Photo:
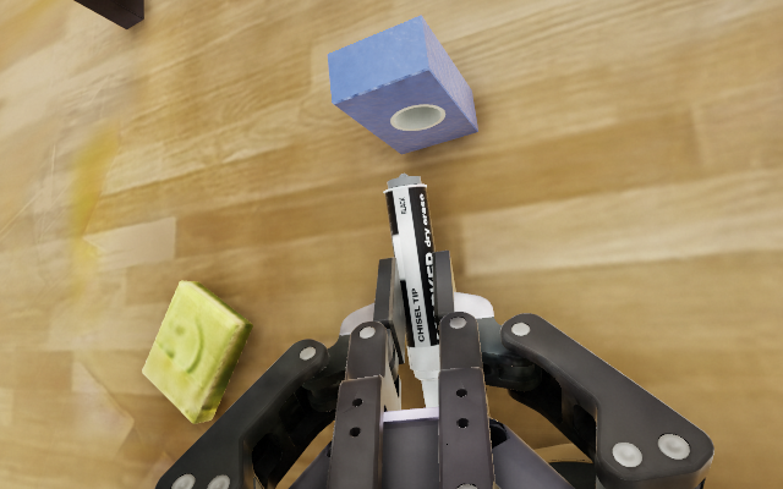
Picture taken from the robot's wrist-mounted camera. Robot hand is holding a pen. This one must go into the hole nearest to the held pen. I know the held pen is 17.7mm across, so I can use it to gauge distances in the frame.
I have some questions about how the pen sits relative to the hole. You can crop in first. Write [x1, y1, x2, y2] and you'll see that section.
[240, 80, 530, 370]
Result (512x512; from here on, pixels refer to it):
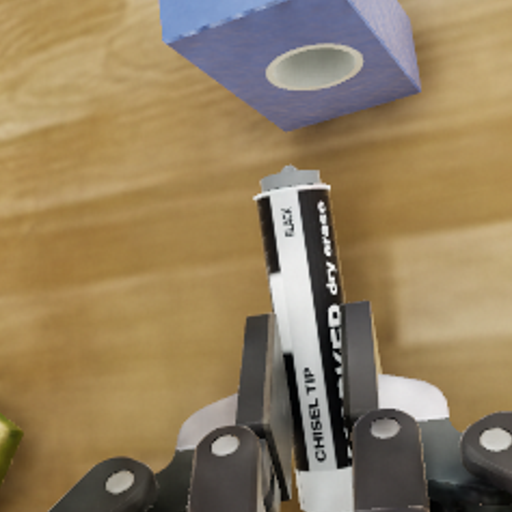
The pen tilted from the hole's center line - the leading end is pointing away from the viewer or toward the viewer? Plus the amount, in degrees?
10° toward
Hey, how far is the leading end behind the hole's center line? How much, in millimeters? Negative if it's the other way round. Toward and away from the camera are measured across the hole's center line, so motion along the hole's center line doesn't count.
+4
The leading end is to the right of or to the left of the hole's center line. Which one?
Left
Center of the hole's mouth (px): [314, 68]
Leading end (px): [288, 165]
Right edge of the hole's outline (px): [356, 62]
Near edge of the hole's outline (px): [313, 48]
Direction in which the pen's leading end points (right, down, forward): [-0.14, -0.99, 0.03]
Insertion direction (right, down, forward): [-0.11, -0.97, 0.21]
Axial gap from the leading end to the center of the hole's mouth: 21 mm
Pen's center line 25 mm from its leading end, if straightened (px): [301, 270]
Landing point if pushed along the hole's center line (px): [277, 81]
